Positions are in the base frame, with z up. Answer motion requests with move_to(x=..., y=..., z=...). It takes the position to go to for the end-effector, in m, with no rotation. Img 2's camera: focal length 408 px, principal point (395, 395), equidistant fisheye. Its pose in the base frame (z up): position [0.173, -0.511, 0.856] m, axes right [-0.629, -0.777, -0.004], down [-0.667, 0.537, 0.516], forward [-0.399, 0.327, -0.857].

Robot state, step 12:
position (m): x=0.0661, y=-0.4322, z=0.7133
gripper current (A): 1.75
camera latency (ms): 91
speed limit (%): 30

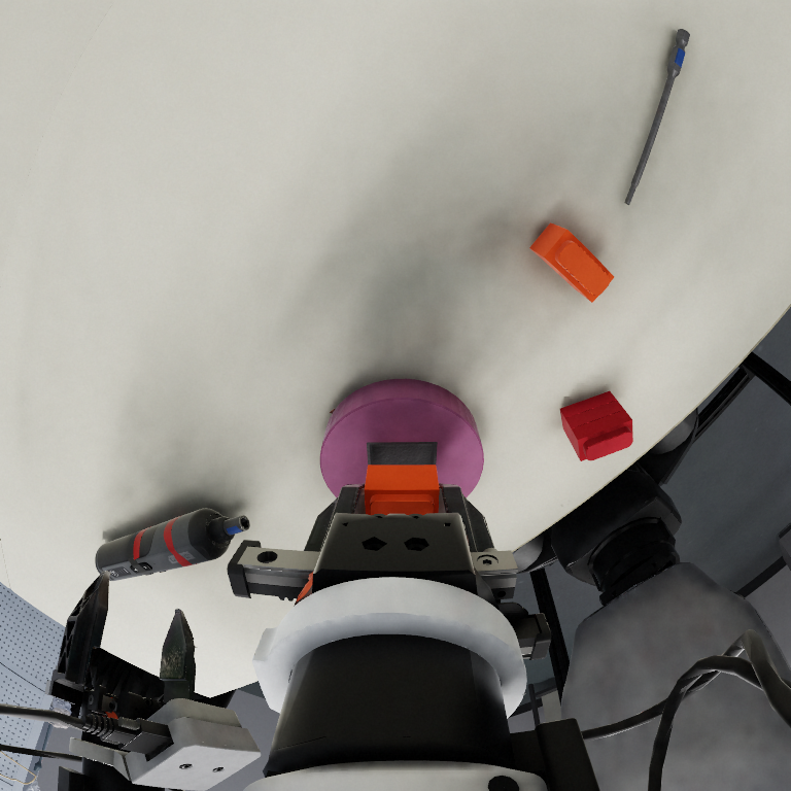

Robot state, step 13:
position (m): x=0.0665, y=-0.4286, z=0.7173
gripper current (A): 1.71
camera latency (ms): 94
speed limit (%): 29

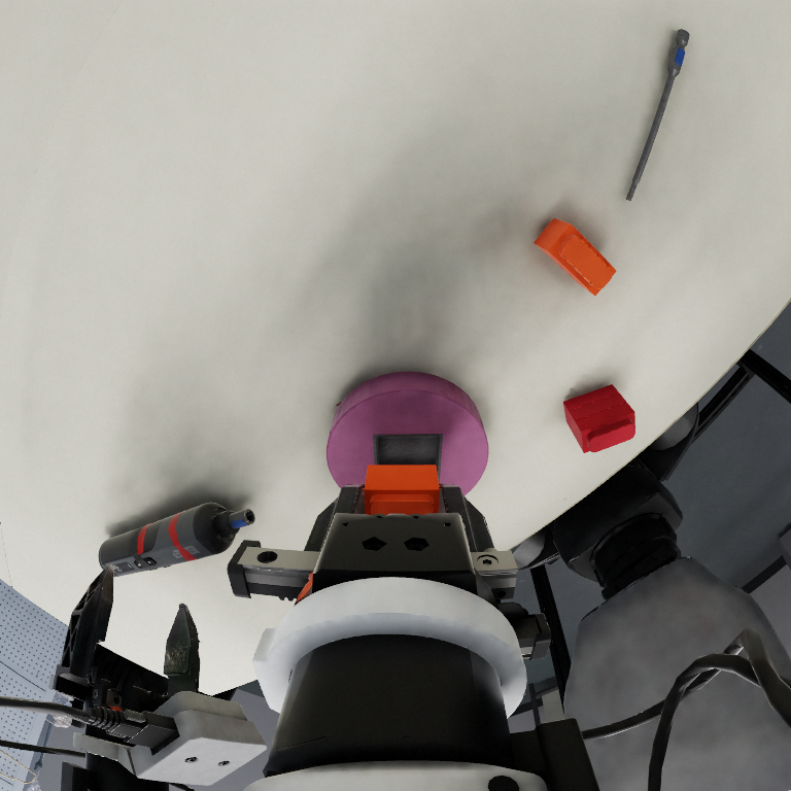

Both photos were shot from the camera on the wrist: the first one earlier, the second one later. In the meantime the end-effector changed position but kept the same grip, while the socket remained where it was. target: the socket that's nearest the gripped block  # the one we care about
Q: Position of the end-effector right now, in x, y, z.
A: x=0.0665, y=-0.4286, z=0.7173

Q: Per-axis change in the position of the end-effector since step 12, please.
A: x=0.0004, y=0.0036, z=0.0040

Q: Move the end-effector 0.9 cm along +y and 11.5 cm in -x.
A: move_to(x=-0.0485, y=-0.4196, z=0.7173)
